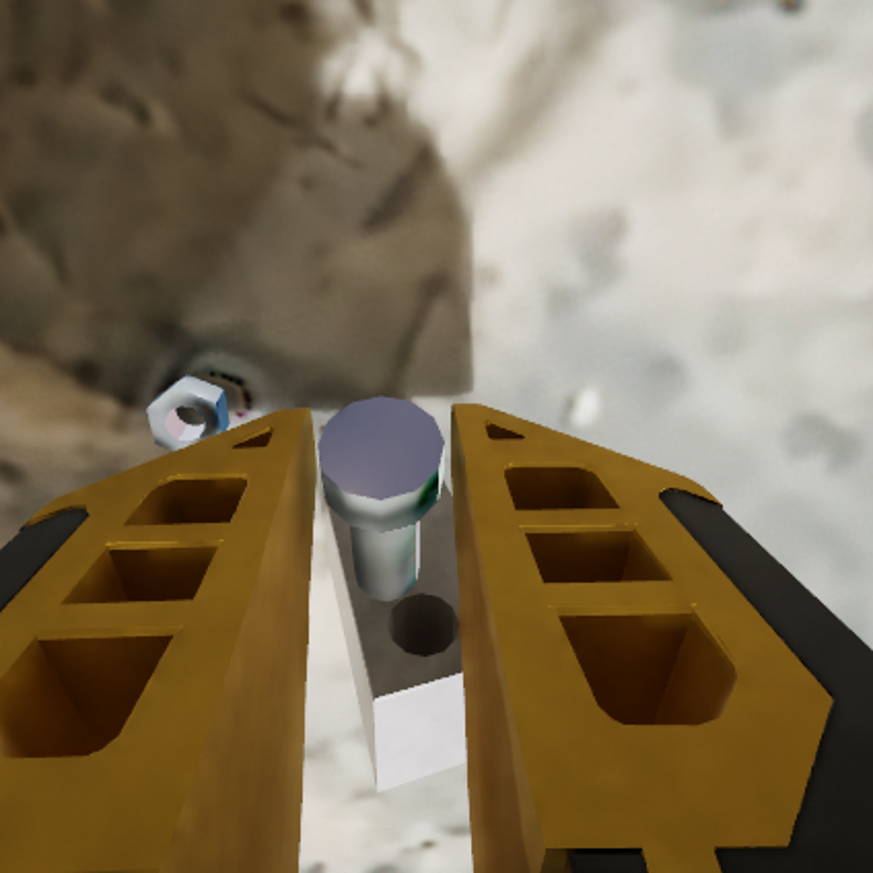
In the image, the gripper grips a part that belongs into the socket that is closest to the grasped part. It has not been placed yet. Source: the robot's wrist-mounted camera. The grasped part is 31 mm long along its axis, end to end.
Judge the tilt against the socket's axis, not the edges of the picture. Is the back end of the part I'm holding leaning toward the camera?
Yes.

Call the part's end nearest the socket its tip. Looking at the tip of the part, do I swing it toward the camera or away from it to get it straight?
Toward

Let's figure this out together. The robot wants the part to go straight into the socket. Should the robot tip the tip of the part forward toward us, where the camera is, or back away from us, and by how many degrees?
Forward toward us, 16 degrees.

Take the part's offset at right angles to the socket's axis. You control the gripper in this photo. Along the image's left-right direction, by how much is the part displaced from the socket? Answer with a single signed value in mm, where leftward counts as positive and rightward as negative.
+6.1 mm

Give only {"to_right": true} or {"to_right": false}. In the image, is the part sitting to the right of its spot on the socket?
{"to_right": false}

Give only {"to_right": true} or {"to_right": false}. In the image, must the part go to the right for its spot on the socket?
{"to_right": true}

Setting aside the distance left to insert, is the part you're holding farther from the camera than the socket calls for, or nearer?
Nearer
